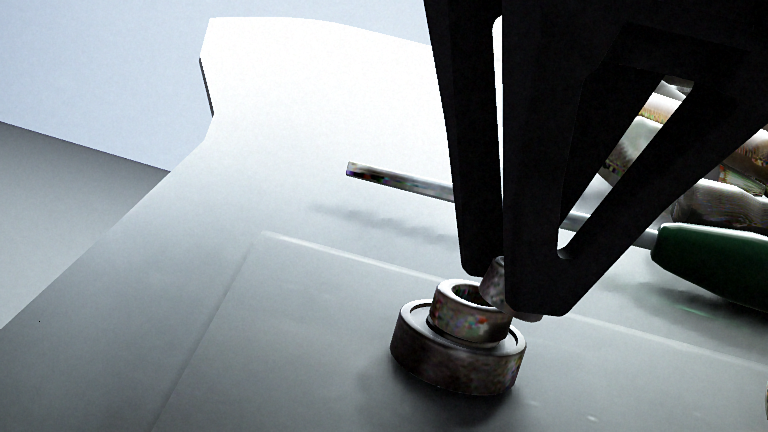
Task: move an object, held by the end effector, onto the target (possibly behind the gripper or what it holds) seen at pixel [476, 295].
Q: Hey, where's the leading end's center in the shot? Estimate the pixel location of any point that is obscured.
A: (508, 306)
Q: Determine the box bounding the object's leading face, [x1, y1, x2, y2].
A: [476, 288, 539, 324]
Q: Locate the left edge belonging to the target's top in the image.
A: (436, 282)
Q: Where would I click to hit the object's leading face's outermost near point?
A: (506, 315)
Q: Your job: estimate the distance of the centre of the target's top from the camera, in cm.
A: 30.7 cm
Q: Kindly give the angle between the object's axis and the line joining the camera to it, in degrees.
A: 76°
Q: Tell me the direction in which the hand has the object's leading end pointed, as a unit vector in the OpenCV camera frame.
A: [-0.43, 0.88, 0.22]
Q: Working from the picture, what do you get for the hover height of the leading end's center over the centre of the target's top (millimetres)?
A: 1.9 mm
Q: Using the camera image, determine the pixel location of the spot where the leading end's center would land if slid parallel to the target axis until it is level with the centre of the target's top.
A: (505, 313)
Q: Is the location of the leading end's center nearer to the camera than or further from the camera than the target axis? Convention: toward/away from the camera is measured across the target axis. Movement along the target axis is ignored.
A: Nearer
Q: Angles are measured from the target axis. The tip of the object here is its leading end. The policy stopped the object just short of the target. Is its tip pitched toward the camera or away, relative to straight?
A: Its tip is pitched toward the camera.
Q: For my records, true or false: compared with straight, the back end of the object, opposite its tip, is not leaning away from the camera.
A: False
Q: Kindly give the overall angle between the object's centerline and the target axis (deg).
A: 12°
